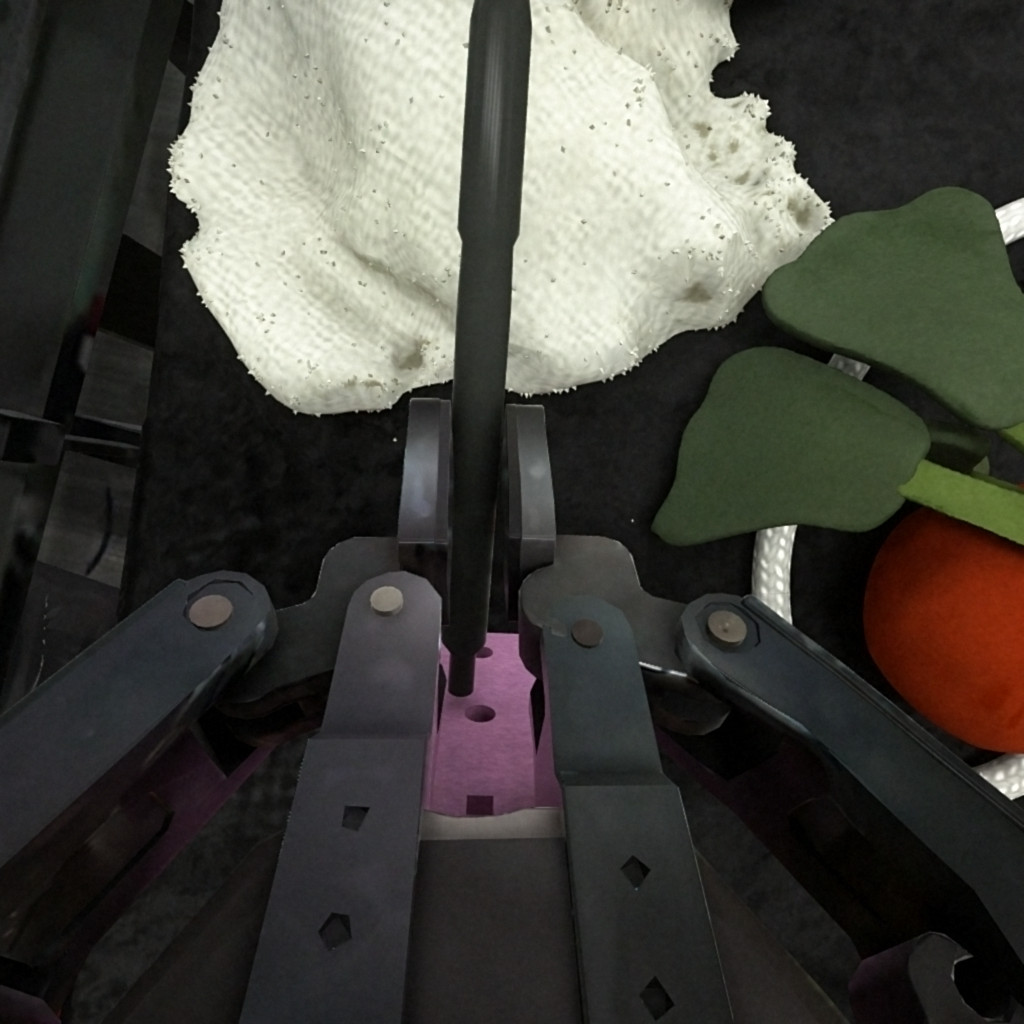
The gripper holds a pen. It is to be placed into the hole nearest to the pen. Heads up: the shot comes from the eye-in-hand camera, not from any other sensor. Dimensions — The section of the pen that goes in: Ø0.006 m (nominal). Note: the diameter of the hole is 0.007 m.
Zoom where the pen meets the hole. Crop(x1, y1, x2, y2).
crop(360, 570, 580, 790)
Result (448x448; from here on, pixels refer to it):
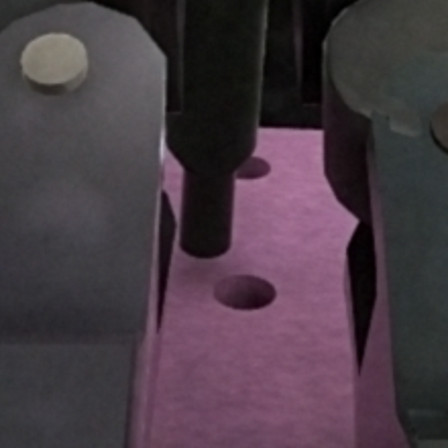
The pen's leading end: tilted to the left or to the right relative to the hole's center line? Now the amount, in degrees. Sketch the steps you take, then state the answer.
Leading end at [204, 242]
20 mm back along its center line: [214, 85]
If it were straight, that would be at [213, 77]
The difference has a component of 1.7 px to the right
At about 9.32 px/mm, that's 1.7 / 9.32 = 0.2 mm
Its back end leans asin(0.2 / 20) = 1° that way, so its leading end points to the left
Answer: 1 degree left
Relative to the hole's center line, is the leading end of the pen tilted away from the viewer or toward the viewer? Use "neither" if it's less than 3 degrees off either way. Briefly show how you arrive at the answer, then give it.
If it were straight, the pen would be seen about 59° from end-on
It's seen about 54° from end-on
Its back end leans 59 - 54 = 5° toward the viewer, so its leading end points away from the viewer
Answer: Away
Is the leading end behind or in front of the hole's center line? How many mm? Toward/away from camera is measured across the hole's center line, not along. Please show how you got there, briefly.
Leading end at [204, 242], hole at [244, 292]
Gap along the axis ≈ 4.1 mm
Pushed straight in, it lands at [203, 274]
Its miss has a component of 15.6 px away from the viewer
Scale that way ≈ 5.01 px/mm
Offset = 15.6 / 5.01 = 3.1 mm
Answer: 3.1 mm behind
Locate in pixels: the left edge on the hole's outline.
[212, 290]
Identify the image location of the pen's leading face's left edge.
[178, 240]
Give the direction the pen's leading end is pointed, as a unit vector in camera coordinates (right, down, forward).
[-0.08, 0.93, 0.35]
